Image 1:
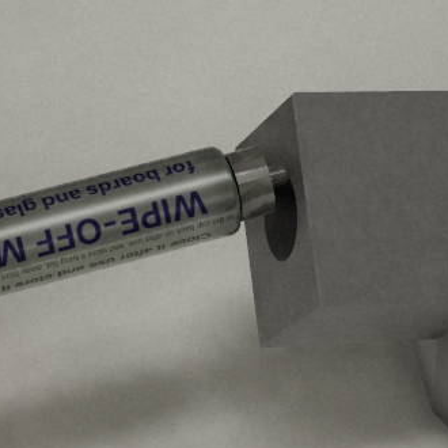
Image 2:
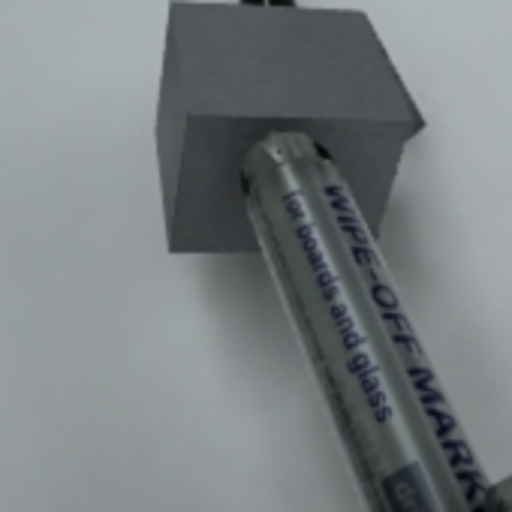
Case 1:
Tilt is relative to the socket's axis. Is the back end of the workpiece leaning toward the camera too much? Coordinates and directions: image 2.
No
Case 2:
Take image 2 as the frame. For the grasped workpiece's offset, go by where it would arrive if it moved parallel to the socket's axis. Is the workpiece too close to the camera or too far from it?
Too close
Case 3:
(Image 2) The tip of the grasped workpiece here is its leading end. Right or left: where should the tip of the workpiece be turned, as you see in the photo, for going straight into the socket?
right
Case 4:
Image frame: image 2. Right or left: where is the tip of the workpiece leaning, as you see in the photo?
left
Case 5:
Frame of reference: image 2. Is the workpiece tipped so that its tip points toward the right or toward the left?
Its tip points toward the left.
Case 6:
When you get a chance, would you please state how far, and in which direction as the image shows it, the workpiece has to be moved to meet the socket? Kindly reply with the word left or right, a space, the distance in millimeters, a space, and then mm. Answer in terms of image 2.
right 1 mm
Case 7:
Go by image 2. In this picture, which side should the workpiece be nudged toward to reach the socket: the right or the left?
It should be nudged toward the right.
